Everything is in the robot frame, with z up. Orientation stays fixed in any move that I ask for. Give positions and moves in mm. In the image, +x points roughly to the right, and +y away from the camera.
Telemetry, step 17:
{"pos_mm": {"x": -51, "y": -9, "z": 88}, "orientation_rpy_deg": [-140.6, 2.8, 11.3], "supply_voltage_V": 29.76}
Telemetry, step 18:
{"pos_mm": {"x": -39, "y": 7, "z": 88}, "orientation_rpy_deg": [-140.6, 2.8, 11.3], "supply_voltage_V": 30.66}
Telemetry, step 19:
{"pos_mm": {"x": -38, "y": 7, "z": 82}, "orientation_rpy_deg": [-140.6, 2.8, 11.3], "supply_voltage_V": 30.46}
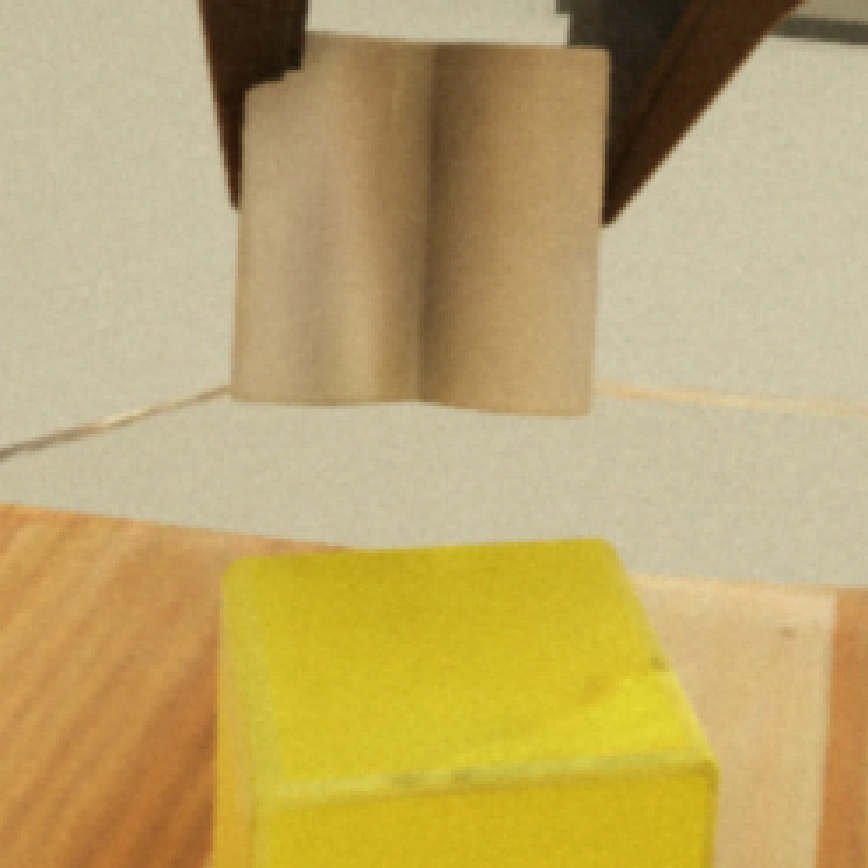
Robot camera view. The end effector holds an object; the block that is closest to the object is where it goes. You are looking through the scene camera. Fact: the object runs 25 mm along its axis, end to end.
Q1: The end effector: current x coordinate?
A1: -38
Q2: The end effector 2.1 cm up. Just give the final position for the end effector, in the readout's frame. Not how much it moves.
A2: {"x": -38, "y": 7, "z": 103}
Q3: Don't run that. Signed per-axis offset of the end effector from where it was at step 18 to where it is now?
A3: {"x": 1, "y": 0, "z": -6}
